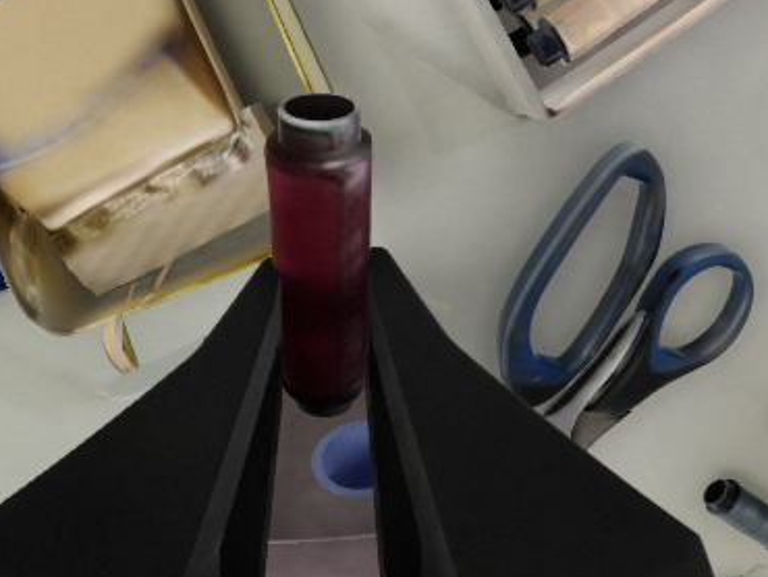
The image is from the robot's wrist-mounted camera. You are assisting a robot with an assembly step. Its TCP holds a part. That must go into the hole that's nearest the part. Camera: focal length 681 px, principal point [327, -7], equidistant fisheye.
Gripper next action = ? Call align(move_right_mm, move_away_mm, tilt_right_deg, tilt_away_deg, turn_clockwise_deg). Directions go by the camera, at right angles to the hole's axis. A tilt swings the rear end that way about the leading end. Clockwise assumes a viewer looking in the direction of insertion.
align(3.9, 1.2, -9, 1, 0)
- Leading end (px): [325, 396]
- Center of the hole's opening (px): [362, 457]
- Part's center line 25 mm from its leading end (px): [322, 297]
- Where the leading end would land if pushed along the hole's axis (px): [345, 465]
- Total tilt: 9°
